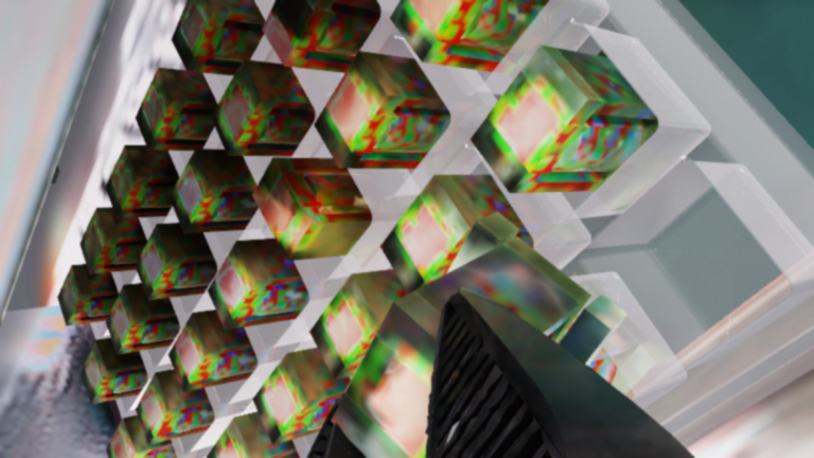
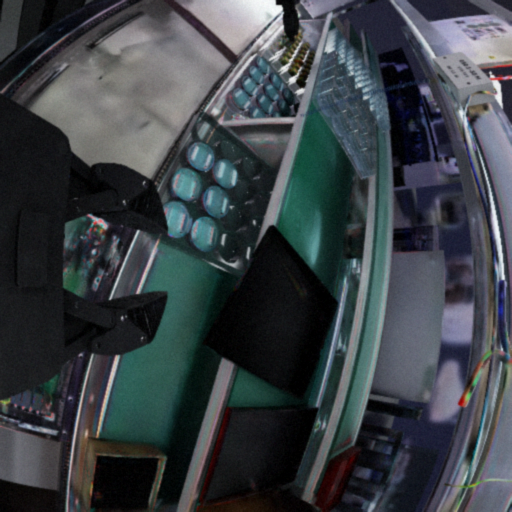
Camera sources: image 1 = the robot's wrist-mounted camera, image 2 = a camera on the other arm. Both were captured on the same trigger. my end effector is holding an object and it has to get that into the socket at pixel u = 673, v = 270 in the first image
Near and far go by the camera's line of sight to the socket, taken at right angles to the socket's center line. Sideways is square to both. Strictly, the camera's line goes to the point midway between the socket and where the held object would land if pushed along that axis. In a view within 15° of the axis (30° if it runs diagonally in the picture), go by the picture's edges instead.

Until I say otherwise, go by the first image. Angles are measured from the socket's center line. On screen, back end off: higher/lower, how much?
Lower, 13°
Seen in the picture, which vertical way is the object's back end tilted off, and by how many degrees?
Down, 13°
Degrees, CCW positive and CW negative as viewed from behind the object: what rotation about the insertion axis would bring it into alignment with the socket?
-12°
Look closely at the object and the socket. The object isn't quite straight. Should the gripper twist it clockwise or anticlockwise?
clockwise
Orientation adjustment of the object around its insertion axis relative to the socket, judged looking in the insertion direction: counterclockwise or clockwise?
clockwise
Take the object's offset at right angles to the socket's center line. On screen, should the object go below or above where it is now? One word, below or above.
above
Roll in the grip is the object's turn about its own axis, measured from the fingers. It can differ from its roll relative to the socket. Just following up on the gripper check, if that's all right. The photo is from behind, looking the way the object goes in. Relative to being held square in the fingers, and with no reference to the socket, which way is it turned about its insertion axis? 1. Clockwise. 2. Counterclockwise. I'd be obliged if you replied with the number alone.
2
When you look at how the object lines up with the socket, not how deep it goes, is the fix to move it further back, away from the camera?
No
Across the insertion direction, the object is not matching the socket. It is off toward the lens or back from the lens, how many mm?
Back from the lens, 18 mm.
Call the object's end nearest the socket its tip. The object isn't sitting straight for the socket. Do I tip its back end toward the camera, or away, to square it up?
Away
